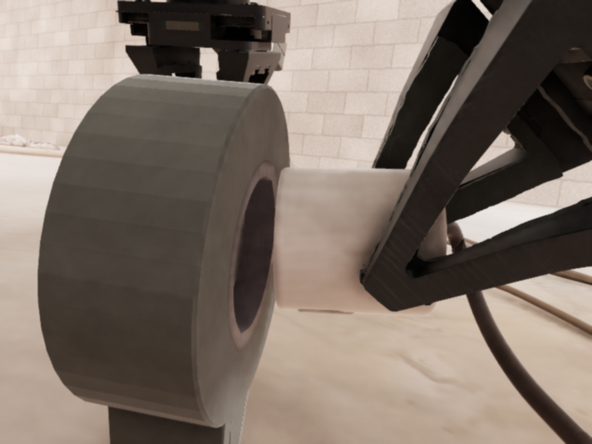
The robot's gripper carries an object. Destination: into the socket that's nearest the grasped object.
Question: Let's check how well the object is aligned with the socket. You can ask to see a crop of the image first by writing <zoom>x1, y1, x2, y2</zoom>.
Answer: <zoom>200, 100, 540, 440</zoom>
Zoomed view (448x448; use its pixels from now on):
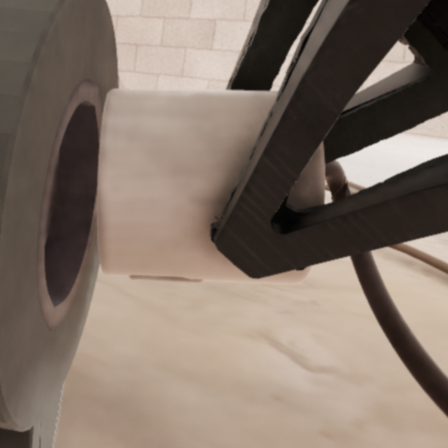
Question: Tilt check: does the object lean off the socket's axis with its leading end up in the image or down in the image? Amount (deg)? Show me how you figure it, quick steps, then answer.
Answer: Leading end at [106, 181]
30 mm back along its center line: [240, 185]
If it were straight, that would be at [240, 199]
The difference has a component of 14.1 px up in the image
At about 4.56 px/mm, that's 14.1 / 4.56 = 3.1 mm
Its tail end leans asin(3.1 / 30) = 6° that way, so its leading end points down in the image
Answer: 6° down
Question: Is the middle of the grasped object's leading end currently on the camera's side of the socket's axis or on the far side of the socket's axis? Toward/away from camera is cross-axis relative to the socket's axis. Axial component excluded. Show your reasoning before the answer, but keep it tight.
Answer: Leading end at [106, 181], socket at [75, 201]
Gap along the axis ≈ 4.9 mm
Pushed straight in, it lands at [85, 178]
Its miss has a component of 6.3 px away from the camera
Scale that way ≈ 0.98 px/mm
Offset = 6.3 / 0.98 = 6.4 mm
Answer: far side
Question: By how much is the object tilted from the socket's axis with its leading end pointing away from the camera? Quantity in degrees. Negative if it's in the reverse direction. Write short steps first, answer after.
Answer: If it were straight, the object would be seen about 80° from end-on
It's seen about 85° from end-on
Its tail end leans 85 - 80 = 5° away from the camera, so its leading end points towards the camera
Answer: -5
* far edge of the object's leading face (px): [113, 184]
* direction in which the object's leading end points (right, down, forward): [-1.00, -0.03, 0.06]
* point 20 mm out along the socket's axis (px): [167, 214]
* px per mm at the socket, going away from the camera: 1.0
